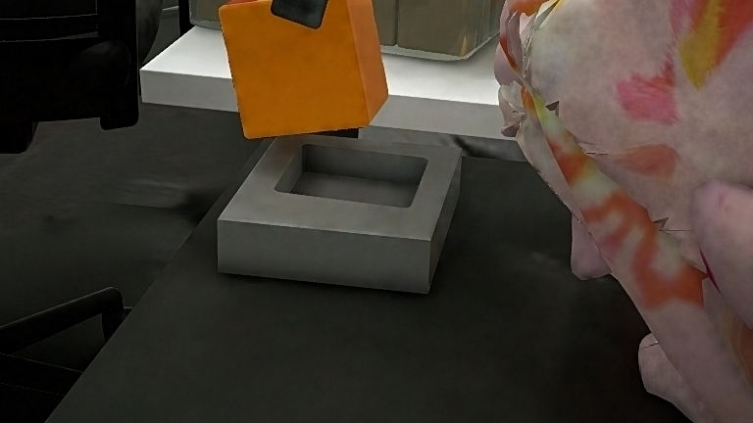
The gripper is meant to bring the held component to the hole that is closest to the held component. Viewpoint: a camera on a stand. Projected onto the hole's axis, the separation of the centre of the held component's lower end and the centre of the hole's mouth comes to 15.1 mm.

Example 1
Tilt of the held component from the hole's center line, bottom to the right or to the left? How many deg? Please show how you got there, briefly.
Bottom at [319, 119]
30 mm back along its center line: [307, 50]
If it were straight, that would be at [320, 51]
The difference has a component of 13.3 px to the left
At about 2.38 px/mm, that's 13.3 / 2.38 = 5.6 mm
Its top leans asin(5.6 / 30) = 11° that way, so its bottom points to the right
Final answer: 11° right
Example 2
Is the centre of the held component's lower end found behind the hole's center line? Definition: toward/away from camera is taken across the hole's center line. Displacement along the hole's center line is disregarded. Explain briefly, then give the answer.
Bottom at [319, 119], hole at [353, 174]
Gap along the axis ≈ 15.1 mm
Pushed straight in, it lands at [318, 152]
Its miss has a component of 20.6 px away from the viewer
Scale that way ≈ 0.83 px/mm
Offset = 20.6 / 0.83 = 24.8 mm
Final answer: yes
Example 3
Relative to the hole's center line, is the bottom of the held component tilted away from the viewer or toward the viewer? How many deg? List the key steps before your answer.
If it were straight, the held component would be seen about 71° from end-on
It's seen about 79° from end-on
Its top leans 79 - 71 = 8° away from the viewer, so its bottom points toward the viewer
Final answer: 8° toward
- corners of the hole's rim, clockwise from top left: [302, 143], [430, 155], [410, 207], [269, 194]
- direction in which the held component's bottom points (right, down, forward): [0.16, 0.95, 0.26]
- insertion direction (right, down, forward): [-0.03, 0.92, 0.38]
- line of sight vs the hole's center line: 69°
